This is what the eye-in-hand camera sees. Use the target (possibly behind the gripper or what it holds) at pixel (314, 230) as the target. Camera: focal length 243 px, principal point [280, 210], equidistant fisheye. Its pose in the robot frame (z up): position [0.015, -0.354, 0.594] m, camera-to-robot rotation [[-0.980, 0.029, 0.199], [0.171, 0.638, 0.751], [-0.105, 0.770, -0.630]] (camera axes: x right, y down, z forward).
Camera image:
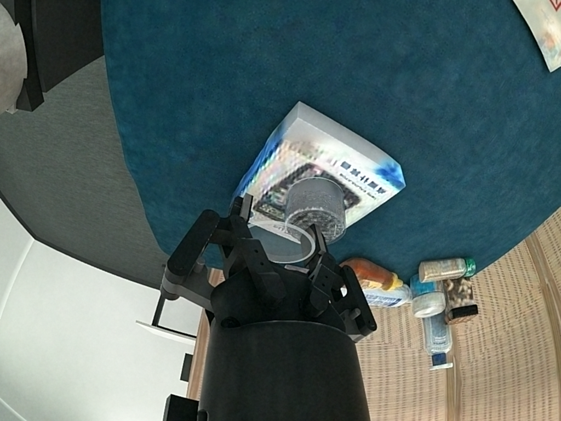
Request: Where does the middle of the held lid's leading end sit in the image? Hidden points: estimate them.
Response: [277, 237]
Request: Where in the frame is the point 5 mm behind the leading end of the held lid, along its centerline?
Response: [276, 242]
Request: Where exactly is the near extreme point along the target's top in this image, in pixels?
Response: [318, 209]
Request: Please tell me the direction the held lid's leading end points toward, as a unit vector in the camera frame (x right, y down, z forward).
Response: [0.14, -0.76, 0.63]
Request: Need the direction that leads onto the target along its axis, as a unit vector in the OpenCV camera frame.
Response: [0.10, -0.77, 0.63]
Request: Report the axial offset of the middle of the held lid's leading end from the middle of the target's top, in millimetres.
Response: 23.5 mm
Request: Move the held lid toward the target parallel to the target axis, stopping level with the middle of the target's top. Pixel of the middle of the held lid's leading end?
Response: [280, 214]
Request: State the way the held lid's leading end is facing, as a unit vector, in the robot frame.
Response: [-0.03, 0.01, -1.00]
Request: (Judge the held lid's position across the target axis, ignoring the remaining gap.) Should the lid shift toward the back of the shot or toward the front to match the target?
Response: Toward the back
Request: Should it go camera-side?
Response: No.
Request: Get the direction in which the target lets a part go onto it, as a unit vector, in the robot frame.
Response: [0.00, 0.00, -1.00]
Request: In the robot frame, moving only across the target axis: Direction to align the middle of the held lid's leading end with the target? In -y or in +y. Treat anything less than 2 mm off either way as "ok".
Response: +y
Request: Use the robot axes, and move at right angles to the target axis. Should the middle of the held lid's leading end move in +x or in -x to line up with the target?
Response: -x
